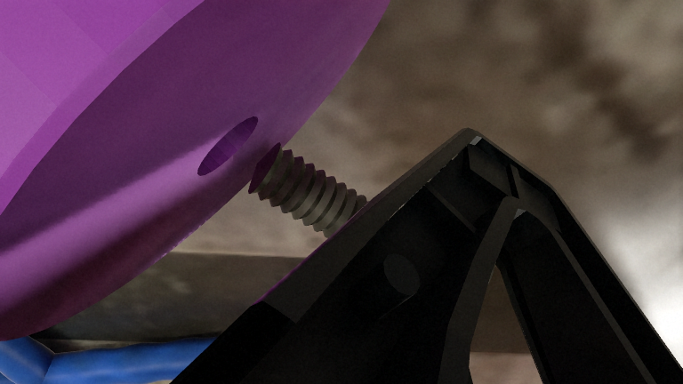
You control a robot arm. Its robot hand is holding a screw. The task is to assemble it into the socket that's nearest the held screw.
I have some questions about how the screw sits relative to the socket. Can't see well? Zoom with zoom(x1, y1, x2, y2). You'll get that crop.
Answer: zoom(120, 90, 370, 340)
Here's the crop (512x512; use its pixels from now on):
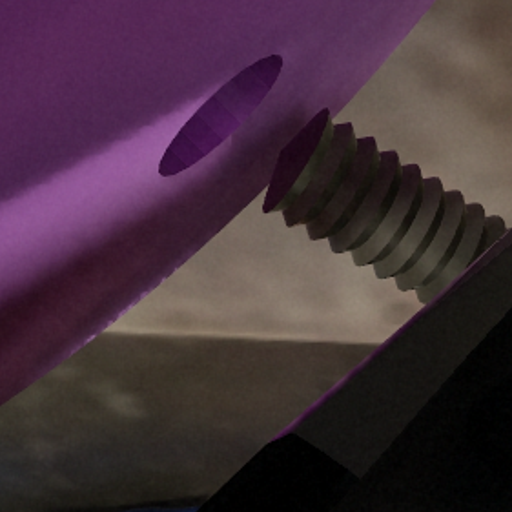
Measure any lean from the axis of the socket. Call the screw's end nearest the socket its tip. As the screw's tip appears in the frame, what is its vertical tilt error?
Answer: Tip tilted down
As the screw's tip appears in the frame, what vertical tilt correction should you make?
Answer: Tip tilted up
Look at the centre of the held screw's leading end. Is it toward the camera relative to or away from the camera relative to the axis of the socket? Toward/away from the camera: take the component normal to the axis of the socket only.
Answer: away
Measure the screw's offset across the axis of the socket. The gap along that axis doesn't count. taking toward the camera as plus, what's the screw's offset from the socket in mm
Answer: -6.7 mm
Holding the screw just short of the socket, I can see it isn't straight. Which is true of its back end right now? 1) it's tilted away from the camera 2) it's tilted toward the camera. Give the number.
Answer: 1
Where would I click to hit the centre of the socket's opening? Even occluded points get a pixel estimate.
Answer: (222, 116)
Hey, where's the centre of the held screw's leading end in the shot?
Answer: (280, 151)
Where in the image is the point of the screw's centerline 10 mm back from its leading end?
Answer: (451, 253)
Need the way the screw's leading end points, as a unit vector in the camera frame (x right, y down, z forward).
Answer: [-0.80, -0.49, -0.34]
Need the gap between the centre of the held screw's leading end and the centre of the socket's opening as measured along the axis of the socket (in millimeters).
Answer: 1.5 mm
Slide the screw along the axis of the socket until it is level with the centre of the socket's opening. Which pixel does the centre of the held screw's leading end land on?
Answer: (258, 129)
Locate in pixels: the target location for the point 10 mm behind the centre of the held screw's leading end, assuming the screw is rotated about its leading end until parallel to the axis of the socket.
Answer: (433, 300)
